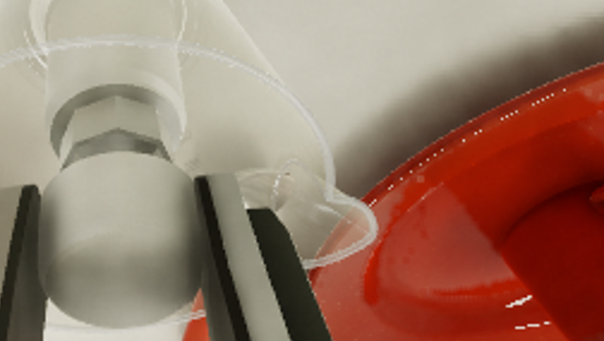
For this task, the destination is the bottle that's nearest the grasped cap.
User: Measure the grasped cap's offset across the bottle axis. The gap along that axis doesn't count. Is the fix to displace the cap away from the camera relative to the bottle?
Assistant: Yes

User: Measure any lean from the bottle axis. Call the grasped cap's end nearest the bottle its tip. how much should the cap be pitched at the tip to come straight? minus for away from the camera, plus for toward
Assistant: +4.2°
